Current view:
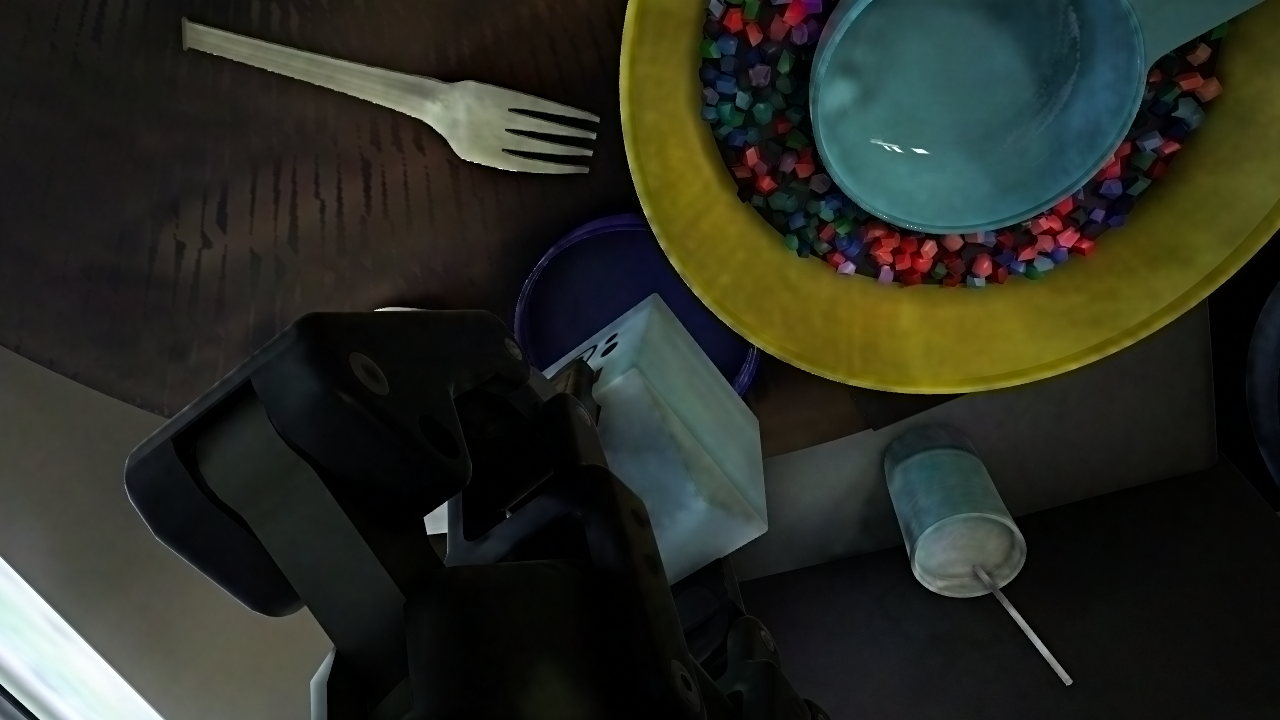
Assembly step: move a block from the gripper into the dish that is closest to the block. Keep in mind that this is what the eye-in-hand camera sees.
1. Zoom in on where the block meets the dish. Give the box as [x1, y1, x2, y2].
[330, 0, 1050, 720]
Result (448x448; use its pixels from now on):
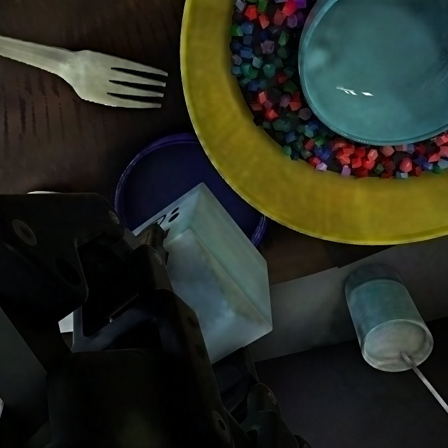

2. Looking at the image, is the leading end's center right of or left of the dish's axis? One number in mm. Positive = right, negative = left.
5.1

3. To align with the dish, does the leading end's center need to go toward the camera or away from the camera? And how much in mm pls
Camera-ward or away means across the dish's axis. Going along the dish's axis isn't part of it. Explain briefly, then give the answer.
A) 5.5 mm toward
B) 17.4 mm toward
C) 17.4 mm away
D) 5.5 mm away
Leading end at x=191, y=251, dish at x=190, y=212
Gap along the axis ≈ 68.7 mm
Pushed straight in, it lands at x=204, y=188
Its miss has a component of 26.2 px toward the camera
Scale that way ≈ 1.51 px/mm
Offset = 26.2 / 1.51 = 17.4 mm
Final answer: C

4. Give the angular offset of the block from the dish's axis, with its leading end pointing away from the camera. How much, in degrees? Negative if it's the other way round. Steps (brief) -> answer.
Leading end at x=191, y=251
30 mm back along its center line: x=183, y=281
If it were straight, that would be at x=183, y=291
The difference has a component of 8.6 px toward the camera
At about 2.0 px/mm, that's 8.6 / 2.0 = 4.3 mm
Its rear end leans asin(4.3 / 30) = 8° that way, so its leading end points away from the camera
Final answer: 8

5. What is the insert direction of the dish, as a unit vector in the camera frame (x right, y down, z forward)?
[0.11, -0.48, 0.87]

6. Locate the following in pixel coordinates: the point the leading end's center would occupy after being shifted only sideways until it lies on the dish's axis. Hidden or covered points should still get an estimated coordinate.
x=173, y=279
